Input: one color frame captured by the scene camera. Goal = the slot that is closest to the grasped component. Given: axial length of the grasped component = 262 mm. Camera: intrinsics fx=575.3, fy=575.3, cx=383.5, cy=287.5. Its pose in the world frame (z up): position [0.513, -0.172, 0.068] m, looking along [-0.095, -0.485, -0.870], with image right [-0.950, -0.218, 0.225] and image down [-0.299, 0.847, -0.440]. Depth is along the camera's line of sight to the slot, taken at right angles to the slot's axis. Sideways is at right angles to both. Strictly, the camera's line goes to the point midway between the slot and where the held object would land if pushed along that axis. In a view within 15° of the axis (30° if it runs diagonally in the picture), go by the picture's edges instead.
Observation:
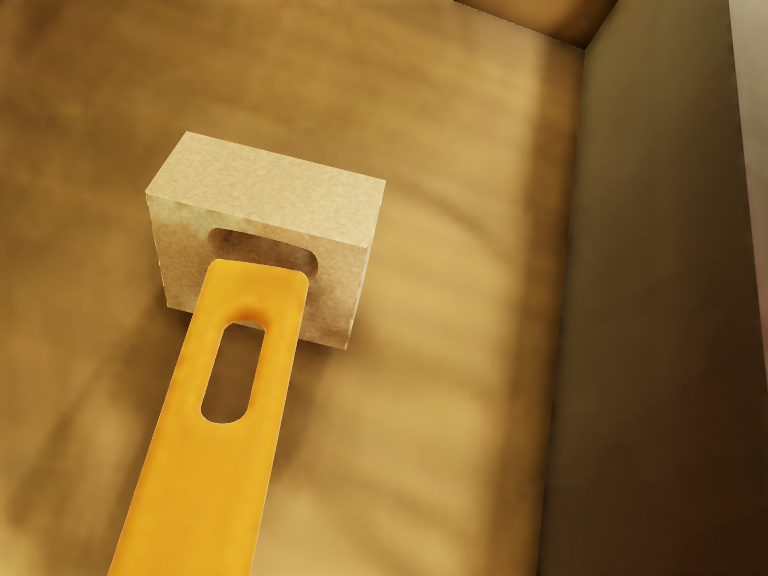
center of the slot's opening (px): (262, 254)
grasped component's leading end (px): (260, 269)
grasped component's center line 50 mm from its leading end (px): (205, 473)
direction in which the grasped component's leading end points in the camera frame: [0.03, -0.71, 0.70]
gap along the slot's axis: 10.3 mm
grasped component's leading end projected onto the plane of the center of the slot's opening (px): (273, 238)

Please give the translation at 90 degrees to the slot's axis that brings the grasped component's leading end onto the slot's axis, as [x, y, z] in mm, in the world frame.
[2.0, 1.4, -6.7]

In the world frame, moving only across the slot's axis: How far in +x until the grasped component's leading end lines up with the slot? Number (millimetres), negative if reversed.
2.0

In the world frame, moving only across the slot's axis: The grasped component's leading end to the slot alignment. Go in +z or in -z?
-z

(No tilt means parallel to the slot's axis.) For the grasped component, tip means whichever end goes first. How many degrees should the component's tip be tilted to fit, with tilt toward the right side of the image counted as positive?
6°

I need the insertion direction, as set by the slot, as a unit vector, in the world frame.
[0.00, -0.98, -0.20]

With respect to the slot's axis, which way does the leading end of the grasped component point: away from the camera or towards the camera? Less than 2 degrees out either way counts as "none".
away

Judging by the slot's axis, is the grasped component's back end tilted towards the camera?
yes

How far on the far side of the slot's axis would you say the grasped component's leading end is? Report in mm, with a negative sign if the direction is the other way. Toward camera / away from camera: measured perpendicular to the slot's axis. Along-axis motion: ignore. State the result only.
-7.1
